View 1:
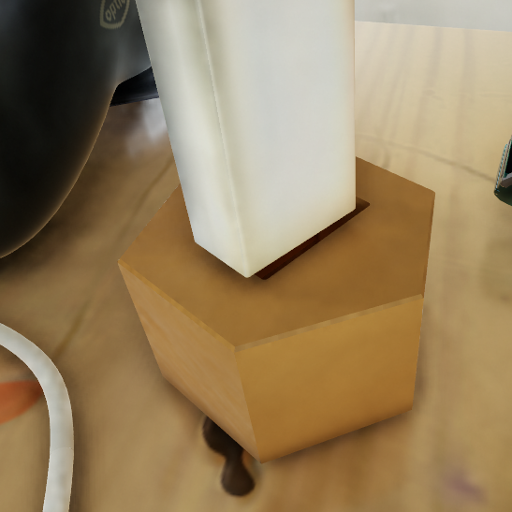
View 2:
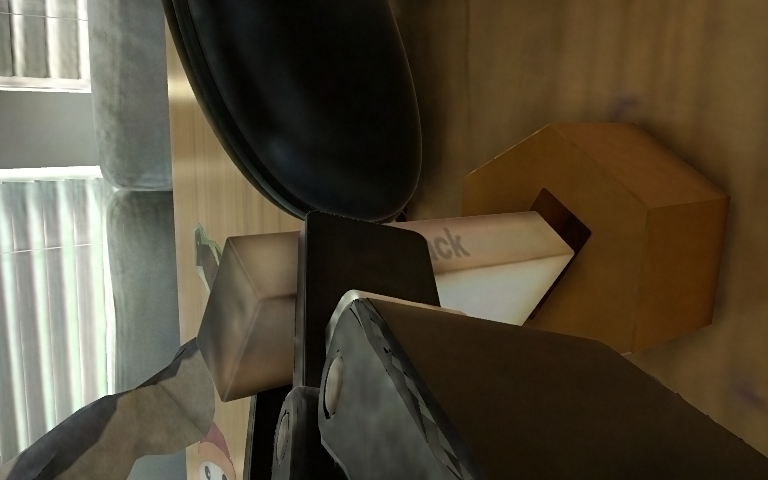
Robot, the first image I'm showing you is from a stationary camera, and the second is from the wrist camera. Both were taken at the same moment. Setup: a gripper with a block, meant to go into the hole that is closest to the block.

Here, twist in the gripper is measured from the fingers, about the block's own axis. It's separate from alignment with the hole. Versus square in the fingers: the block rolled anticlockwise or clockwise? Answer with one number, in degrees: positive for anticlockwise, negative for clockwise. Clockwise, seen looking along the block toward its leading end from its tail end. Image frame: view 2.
-0.5
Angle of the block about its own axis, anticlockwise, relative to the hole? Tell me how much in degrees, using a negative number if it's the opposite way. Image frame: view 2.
-1.6
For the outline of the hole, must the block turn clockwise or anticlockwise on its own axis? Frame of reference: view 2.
Anticlockwise
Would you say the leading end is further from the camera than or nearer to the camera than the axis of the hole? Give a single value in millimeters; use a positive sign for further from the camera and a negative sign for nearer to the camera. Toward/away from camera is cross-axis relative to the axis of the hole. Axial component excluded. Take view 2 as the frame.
2
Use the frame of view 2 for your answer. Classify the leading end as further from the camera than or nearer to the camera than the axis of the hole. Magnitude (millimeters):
2 mm further
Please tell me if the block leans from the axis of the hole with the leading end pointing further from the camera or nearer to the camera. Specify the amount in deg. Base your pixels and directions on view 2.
0.5° further
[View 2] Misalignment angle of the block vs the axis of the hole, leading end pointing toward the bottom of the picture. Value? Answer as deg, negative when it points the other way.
1.4
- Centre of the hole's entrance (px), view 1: (291, 221)
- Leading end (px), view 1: (279, 225)
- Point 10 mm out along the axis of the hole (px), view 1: (286, 177)
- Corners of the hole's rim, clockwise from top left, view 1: (202, 240), (312, 175), (371, 204), (264, 281)
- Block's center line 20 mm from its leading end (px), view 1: (267, 125)
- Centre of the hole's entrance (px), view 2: (537, 255)
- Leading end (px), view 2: (527, 271)
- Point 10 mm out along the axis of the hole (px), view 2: (508, 260)
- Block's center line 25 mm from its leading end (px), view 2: (448, 285)
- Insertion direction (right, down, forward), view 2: [0.80, -0.11, 0.59]
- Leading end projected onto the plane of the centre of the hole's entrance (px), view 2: (532, 270)
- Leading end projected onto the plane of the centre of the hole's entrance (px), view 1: (280, 233)
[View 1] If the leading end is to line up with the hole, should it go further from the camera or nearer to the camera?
Further
